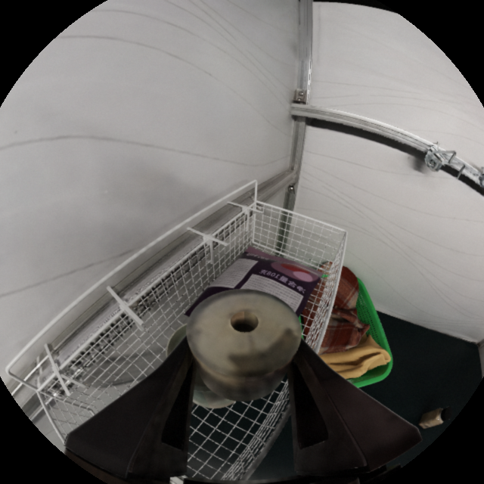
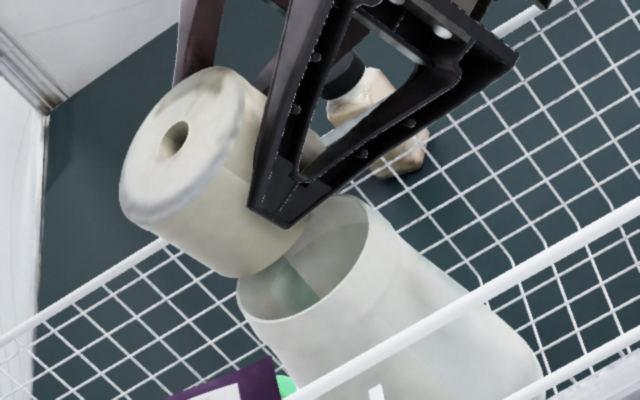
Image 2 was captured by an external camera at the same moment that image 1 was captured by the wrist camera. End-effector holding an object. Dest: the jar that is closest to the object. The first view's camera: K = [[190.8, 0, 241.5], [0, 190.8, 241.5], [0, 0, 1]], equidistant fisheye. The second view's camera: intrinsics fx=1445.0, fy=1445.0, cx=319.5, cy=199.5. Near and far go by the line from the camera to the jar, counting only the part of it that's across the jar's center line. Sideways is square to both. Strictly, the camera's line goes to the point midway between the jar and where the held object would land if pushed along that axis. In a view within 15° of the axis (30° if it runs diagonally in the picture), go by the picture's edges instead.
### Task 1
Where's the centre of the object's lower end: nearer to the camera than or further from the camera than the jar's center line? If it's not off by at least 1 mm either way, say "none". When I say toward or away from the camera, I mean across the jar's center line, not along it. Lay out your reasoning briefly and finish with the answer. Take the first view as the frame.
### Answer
The first view: lower end at (242, 361), jar at (201, 350)
The second view: lower end at (264, 201), jar at (302, 256)
Let g be the gap along the axis, d the offset away from the first view's camera, and s the offset to the right in the first view
s ≈ 22.2 mm
In the first view it looks -14.7 mm out along the axis: 0.37 g + 0.9 d - 0.22 s = -14.7
In the second view it looks 19.2 mm out along the axis: 0.83 g - 0.23 d + 0.51 s = 19.2
Solving: g = 5.8 mm, d = -13.3 mm
Final answer: nearer

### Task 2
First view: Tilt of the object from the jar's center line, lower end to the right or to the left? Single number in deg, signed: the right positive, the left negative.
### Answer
-3

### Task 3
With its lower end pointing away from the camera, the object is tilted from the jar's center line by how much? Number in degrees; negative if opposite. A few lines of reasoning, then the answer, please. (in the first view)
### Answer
Lower end at (242, 361)
30 mm back along its center line: (244, 330)
If it were straight, that would be at (244, 341)
The difference has a component of 11.8 px further from the camera
At about 2.02 px/mm, that's 11.8 / 2.02 = 5.8 mm
Its top leans asin(5.8 / 30) = 11° that way, so its lower end points nearer to the camera
Final answer: -11

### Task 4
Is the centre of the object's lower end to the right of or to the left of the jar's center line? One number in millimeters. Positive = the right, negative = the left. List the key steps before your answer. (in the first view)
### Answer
Lower end at (242, 361), jar at (201, 350)
Gap along the axis ≈ 5.9 mm
Pushed straight on, it lands at (242, 363)
Its miss has a component of 37.0 px to the right
Scale that way ≈ 1.67 px/mm
Offset = 37.0 / 1.67 = 22.2 mm
Final answer: 22.2

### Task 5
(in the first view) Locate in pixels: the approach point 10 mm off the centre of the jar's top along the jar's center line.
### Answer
(198, 345)

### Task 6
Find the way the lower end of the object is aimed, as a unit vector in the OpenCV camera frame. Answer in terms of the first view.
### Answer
[-0.02, 0.90, 0.43]

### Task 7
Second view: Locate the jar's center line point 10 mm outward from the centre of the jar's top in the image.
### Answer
(281, 234)

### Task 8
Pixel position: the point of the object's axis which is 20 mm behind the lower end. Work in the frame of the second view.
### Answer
(215, 168)

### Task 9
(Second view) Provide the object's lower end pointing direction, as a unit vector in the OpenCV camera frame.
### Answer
[0.67, 0.47, 0.57]

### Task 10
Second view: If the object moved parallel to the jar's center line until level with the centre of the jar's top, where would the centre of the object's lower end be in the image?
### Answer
(276, 213)

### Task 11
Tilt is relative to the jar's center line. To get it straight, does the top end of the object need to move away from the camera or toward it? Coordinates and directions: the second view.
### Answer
Away

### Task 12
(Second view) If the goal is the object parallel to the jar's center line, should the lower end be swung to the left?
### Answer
yes

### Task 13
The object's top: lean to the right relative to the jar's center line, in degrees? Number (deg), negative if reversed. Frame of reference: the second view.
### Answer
-11
